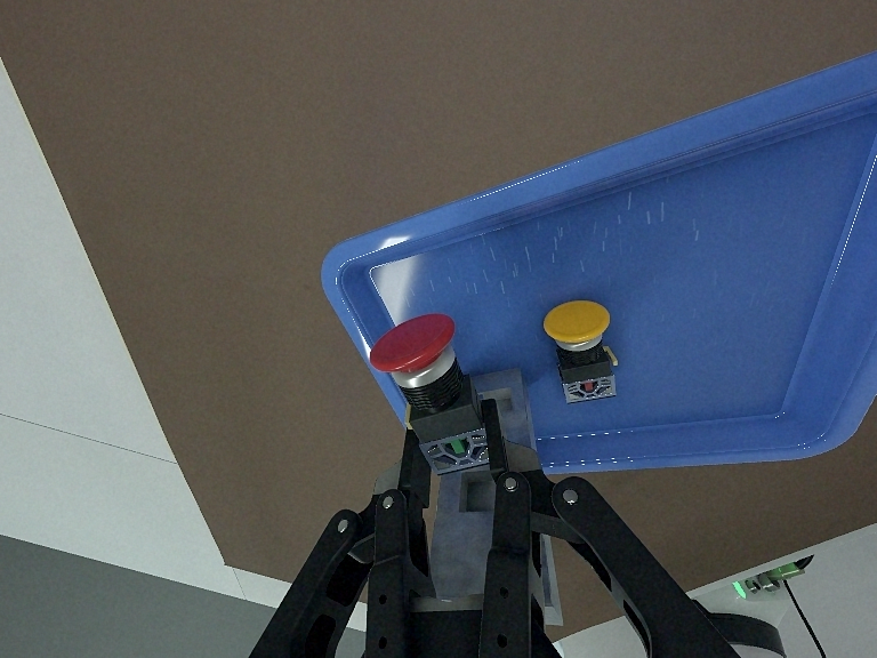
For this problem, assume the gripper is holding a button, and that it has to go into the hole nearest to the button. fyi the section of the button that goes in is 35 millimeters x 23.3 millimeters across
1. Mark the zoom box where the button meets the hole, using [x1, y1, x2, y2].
[330, 320, 600, 590]
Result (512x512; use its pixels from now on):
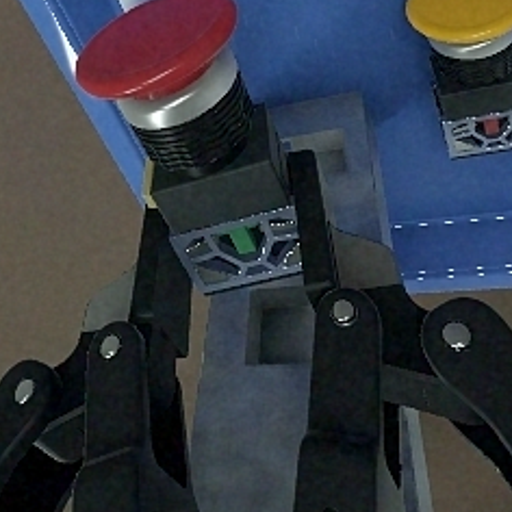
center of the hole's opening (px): x=302, y=322
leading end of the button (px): x=262, y=250
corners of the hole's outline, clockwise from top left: x=250, y=289, x=357, y=280, x=364, y=361, x=244, y=366
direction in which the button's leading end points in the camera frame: [0.37, 0.83, 0.42]
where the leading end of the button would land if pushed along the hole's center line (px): x=297, y=314
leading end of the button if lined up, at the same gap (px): x=267, y=257
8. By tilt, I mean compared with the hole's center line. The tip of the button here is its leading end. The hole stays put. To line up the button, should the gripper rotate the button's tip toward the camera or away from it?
Rotate the tip 2.8° away from the camera.
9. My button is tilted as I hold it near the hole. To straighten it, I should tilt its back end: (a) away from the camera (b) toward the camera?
b
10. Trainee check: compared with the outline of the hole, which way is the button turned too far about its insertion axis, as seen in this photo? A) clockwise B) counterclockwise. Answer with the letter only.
B
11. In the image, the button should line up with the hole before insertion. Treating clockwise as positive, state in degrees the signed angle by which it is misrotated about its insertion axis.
-8.2°
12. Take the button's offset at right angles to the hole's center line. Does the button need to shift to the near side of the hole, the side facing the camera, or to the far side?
near
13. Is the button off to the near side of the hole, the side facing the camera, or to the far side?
far
